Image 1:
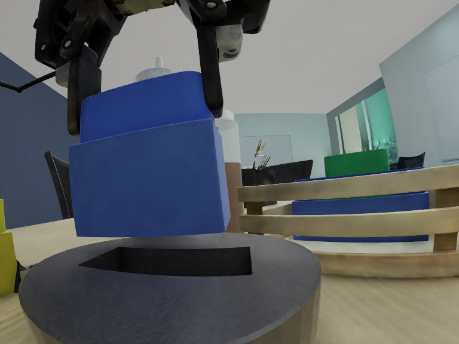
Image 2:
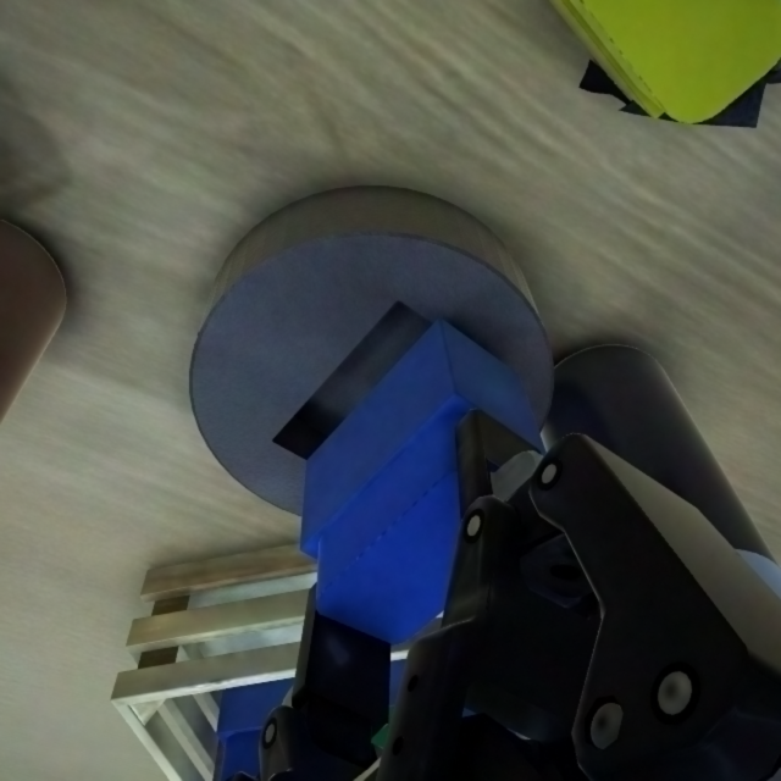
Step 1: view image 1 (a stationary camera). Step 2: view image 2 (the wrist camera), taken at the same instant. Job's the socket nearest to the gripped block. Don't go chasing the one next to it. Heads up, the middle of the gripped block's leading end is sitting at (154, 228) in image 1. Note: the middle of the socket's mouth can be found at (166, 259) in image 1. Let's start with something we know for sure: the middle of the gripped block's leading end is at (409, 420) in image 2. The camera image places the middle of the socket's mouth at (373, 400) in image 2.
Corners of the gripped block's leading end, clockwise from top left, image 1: (76, 236), (113, 224), (230, 216), (224, 232)
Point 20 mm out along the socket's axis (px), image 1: (161, 208)
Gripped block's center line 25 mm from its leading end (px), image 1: (147, 169)
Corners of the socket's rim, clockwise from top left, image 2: (398, 299), (482, 357), (352, 485), (271, 441)
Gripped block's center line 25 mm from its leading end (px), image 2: (415, 473)
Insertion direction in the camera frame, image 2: [-0.04, -0.59, 0.81]
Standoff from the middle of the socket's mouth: 11.1 mm
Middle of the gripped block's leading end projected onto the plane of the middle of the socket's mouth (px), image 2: (407, 397)
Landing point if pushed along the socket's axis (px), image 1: (157, 253)
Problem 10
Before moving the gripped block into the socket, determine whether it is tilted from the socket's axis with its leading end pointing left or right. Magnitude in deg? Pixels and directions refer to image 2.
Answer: 0°
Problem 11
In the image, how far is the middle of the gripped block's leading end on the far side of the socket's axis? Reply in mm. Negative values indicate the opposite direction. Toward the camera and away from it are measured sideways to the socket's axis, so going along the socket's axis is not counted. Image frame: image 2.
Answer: -0.2
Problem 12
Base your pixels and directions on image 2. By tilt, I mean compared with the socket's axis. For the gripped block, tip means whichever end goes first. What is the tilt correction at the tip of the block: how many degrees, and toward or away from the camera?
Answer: 3° toward the camera
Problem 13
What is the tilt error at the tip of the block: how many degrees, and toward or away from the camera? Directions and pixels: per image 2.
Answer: 3° away from the camera
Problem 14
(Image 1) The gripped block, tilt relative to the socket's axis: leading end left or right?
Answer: Right
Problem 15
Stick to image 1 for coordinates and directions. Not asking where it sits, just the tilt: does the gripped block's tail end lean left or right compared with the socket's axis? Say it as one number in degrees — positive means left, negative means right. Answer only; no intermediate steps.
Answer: 3
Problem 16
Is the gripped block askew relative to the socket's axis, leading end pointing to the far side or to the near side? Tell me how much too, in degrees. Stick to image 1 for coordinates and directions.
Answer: Far side, 1°
